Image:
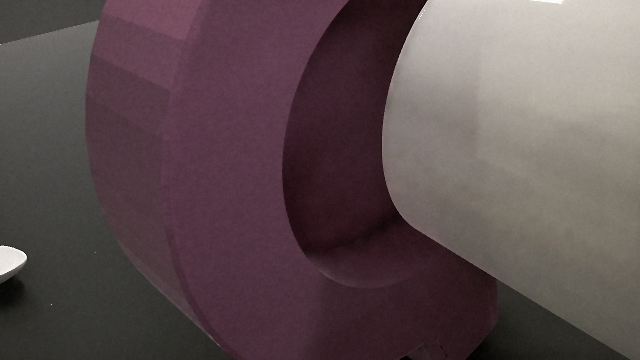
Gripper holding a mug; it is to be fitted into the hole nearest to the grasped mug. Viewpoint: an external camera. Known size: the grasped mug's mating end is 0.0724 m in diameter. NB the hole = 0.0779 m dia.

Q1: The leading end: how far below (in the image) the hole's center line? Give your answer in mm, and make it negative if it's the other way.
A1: -12.2

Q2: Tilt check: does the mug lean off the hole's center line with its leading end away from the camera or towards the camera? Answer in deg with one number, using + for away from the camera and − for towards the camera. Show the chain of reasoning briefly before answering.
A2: Leading end at [475, 95]
30 mm back along its center line: [597, 132]
If it were straight, that would be at [592, 129]
The difference has a component of 6.0 px away from the camera
At about 2.26 px/mm, that's 6.0 / 2.26 = 2.7 mm
Its tail end leans asin(2.7 / 30) = 5° that way, so its leading end points towards the camera
Final answer: -5

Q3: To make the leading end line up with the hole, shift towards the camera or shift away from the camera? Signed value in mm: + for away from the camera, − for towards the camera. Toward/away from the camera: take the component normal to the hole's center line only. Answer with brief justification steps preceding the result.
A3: Leading end at [475, 95], hole at [418, 132]
Gap along the axis ≈ 3.2 mm
Pushed straight in, it lands at [465, 92]
Its miss has a component of 30.7 px away from the camera
Scale that way ≈ 2.64 px/mm
Offset = 30.7 / 2.64 = 11.6 mm
Final answer: -11.6

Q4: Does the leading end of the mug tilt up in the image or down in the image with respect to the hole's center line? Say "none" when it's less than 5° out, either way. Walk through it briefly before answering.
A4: Leading end at [475, 95]
30 mm back along its center line: [597, 132]
If it were straight, that would be at [592, 129]
The difference has a component of 1.5 px down in the image
At about 4.96 px/mm, that's 1.5 / 4.96 = 0.3 mm
Its tail end leans asin(0.3 / 30) = 1° that way, so its leading end points up in the image
Final answer: none

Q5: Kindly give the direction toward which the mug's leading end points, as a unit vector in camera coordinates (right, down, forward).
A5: [-0.69, -0.34, 0.64]

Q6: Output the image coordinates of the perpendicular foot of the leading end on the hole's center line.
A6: [429, 136]

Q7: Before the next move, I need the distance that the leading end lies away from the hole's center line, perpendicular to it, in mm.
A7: 16.8 mm
